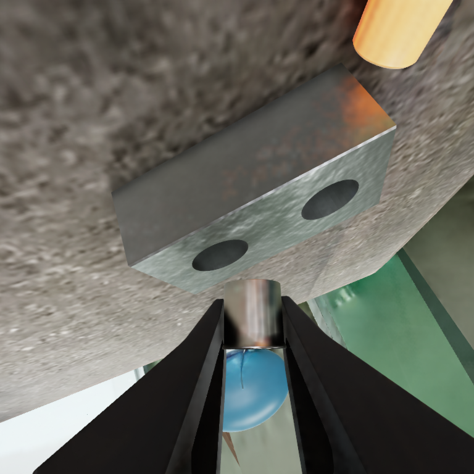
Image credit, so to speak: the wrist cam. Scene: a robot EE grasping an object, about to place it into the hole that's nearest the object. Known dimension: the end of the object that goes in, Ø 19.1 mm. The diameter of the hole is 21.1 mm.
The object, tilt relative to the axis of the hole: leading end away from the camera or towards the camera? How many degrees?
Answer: towards, 5°
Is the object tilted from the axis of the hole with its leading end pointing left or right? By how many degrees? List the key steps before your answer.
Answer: Leading end at (252, 285)
20 mm back along its center line: (254, 347)
If it were straight, that would be at (276, 342)
The difference has a component of 22.5 px left
At about 3.19 px/mm, that's 22.5 / 3.19 = 7.1 mm
Its tail end leans asin(7.1 / 20) = 21° that way, so its leading end points right
=> right, 21°
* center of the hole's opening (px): (220, 256)
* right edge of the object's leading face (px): (280, 284)
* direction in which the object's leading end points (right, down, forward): [-0.02, -0.94, 0.35]
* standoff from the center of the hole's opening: 13.7 mm
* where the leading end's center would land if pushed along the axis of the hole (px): (237, 251)
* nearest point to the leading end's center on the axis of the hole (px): (234, 291)
